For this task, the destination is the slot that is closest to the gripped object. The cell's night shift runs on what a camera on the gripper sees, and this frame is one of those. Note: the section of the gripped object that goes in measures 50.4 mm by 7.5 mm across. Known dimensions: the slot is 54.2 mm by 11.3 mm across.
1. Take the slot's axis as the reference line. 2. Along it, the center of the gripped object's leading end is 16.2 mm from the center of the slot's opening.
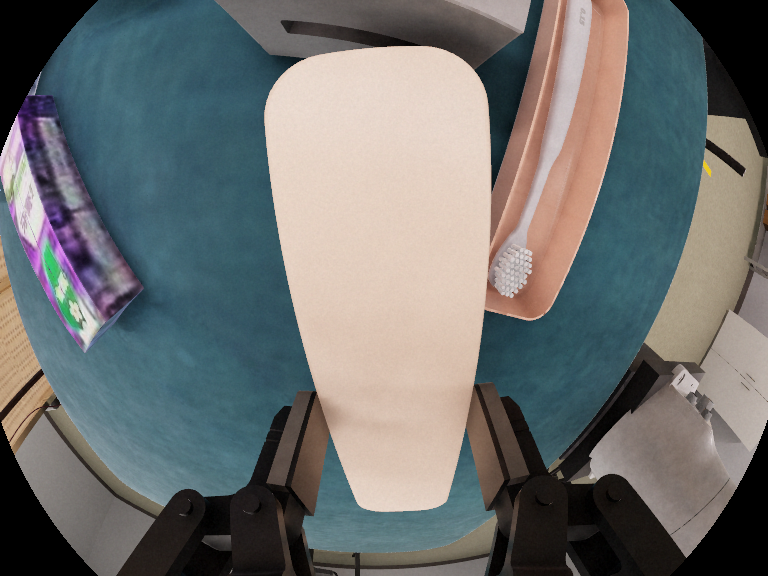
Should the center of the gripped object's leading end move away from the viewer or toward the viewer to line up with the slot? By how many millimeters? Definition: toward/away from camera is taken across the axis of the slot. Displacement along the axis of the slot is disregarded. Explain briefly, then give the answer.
Leading end at (370, 52), slot at (361, 37)
Gap along the axis ≈ 16.2 mm
Pushed straight in, it lands at (389, 1)
Its miss has a component of 41.6 px toward the viewer
Scale that way ≈ 1.53 px/mm
Offset = 41.6 / 1.53 = 27.2 mm
Answer: Away, 27.2 mm
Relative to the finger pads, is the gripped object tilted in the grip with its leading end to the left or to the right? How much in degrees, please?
0°
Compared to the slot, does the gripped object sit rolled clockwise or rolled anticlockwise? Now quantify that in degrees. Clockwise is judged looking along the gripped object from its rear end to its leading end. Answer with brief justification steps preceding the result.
Across its leading end, its midline runs from (296, 63) to (446, 50)
Matched to the slot, that would run from (294, 62) to (445, 52)
So it's rolled about 4° anticlockwise
Answer: Anticlockwise, 4°
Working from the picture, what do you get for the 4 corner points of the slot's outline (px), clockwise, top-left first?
(278, 19), (446, 54), (438, 65), (287, 33)
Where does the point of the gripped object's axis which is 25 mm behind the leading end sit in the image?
(378, 152)
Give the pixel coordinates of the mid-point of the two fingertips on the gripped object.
(396, 416)
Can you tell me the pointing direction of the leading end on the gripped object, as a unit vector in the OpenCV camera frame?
[-0.07, -0.91, -0.41]
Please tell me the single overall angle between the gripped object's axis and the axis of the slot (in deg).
20°
